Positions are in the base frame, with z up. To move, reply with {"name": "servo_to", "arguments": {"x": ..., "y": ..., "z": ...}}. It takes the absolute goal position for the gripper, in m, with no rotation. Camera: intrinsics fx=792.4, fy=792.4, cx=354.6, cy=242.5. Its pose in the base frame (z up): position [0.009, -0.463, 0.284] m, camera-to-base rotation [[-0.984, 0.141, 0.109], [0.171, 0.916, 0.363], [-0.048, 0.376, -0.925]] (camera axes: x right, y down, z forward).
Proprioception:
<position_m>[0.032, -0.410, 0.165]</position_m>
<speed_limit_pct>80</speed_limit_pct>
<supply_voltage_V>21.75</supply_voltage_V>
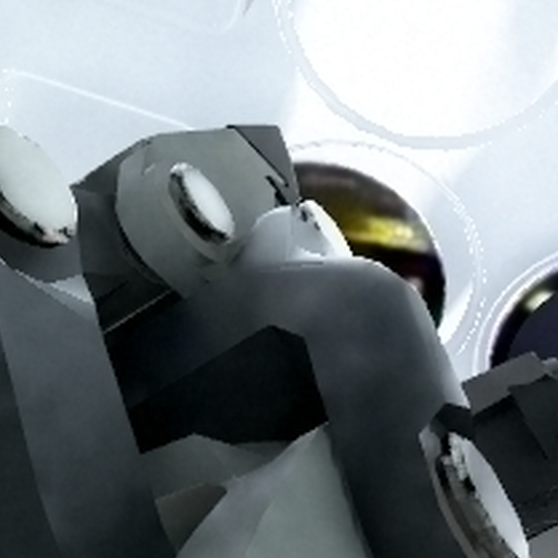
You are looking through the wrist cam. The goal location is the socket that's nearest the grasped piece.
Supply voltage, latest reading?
21.75 V
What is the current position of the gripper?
[0.032, -0.410, 0.165]
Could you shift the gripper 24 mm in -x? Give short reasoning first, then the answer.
Now at [0.032, -0.410, 0.165]
Move by [-0.024, 0.000, 0.000]
x: 0.032 - 0.024 = 0.008
y: -0.410 + 0.000 = -0.410
z: 0.165 + 0.000 = 0.165
Answer: {"name": "servo_to", "arguments": {"x": 0.008, "y": -0.410, "z": 0.165}}
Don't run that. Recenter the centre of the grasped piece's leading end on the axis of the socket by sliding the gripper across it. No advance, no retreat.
{"name": "servo_to", "arguments": {"x": 0.027, "y": -0.408, "z": 0.165}}
